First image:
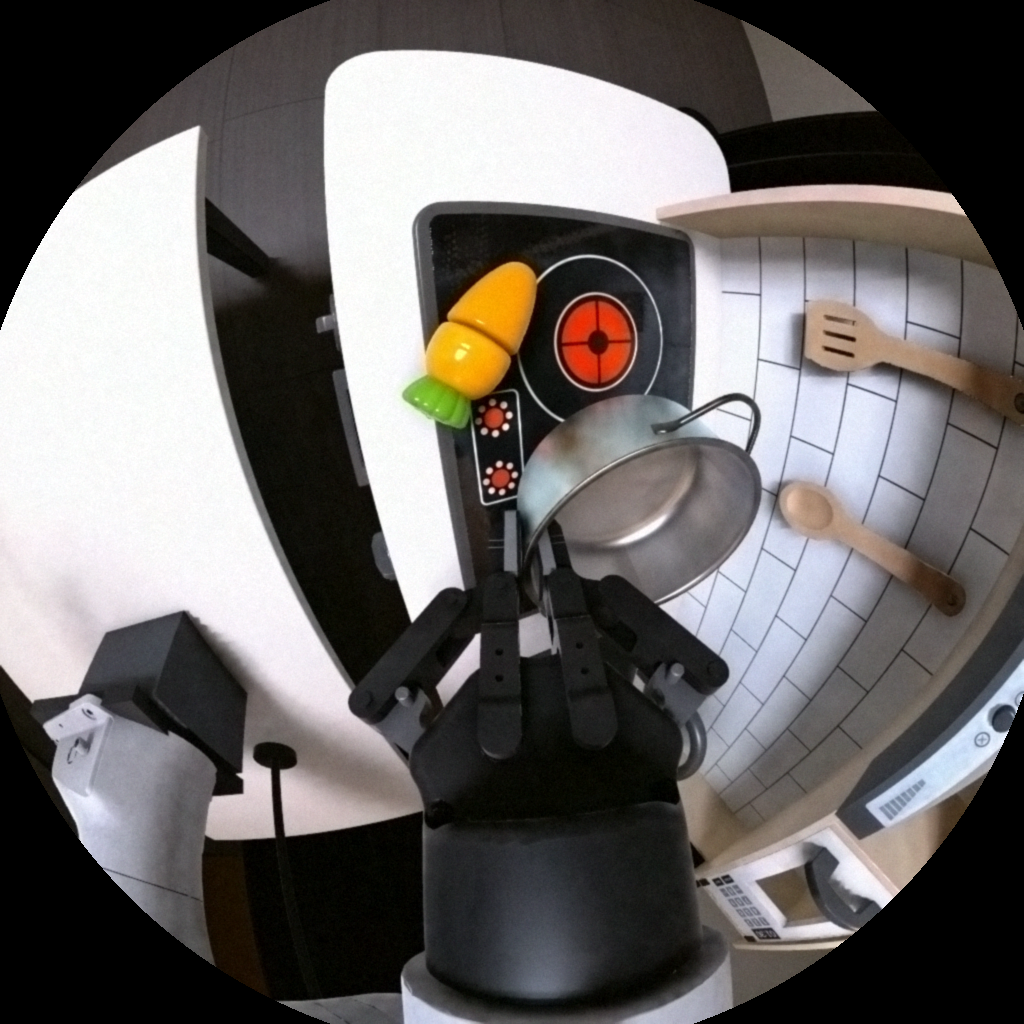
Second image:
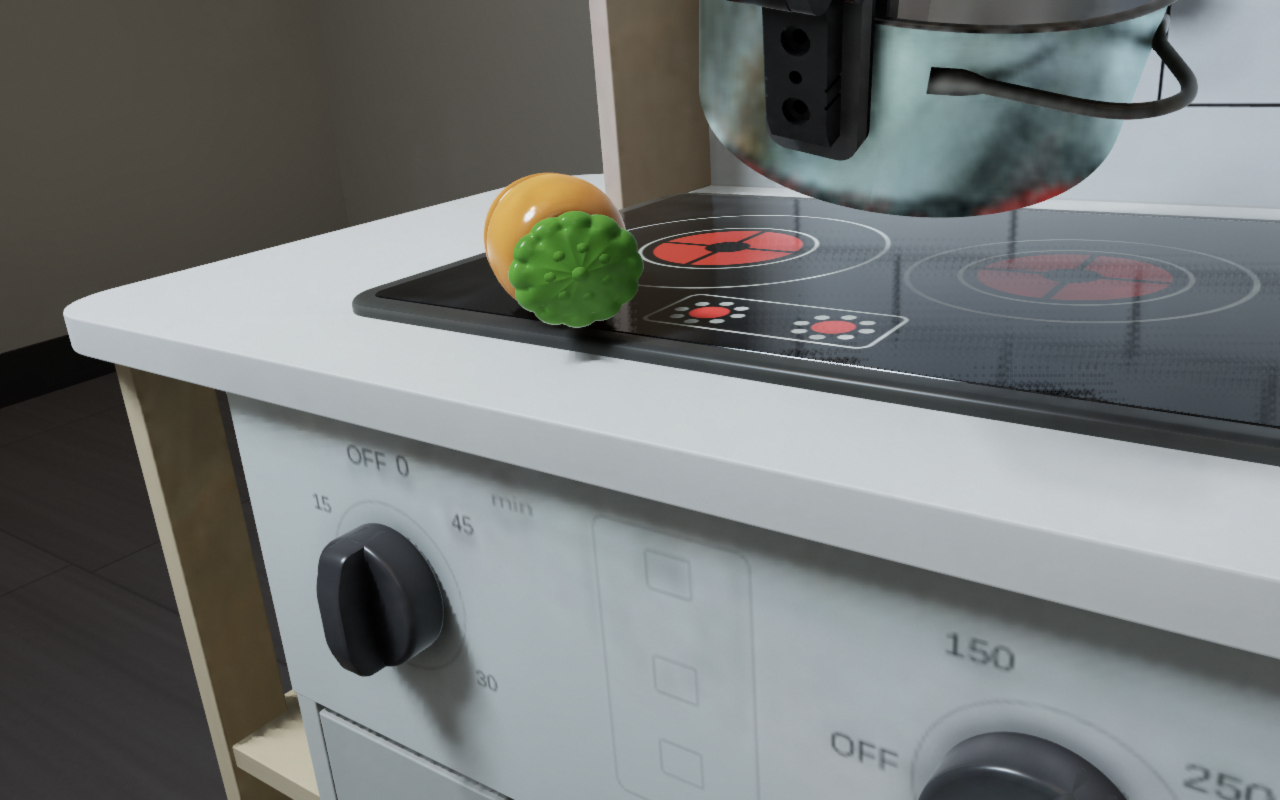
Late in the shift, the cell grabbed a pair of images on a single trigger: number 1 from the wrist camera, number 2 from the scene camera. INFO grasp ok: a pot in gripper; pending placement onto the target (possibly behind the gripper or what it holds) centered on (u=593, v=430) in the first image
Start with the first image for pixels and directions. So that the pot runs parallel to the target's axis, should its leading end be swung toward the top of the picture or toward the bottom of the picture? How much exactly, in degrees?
Down, 20.4 deg

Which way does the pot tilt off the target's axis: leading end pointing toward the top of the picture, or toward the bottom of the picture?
Up

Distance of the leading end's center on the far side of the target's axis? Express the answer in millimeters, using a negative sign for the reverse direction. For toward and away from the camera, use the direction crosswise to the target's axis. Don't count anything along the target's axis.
-6.1

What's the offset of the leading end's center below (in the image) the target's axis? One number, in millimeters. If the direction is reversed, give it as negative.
19.3

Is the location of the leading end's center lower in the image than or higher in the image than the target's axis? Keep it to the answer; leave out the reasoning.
Lower

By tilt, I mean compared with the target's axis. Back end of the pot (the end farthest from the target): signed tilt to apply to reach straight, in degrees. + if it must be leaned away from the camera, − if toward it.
3.4°
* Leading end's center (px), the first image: (613, 478)
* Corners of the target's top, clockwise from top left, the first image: (427, 214), (690, 241), (668, 555), (483, 627)
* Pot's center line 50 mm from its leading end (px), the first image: (651, 548)
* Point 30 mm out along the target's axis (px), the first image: (623, 444)
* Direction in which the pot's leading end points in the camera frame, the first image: [-0.17, -0.69, 0.70]
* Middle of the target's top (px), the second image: (875, 262)
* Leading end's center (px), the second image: (897, 128)
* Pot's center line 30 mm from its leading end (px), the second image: (917, 19)
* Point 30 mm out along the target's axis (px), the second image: (876, 163)
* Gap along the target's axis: 42.4 mm
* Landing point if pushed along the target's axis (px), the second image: (895, 278)
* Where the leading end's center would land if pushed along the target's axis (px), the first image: (572, 454)
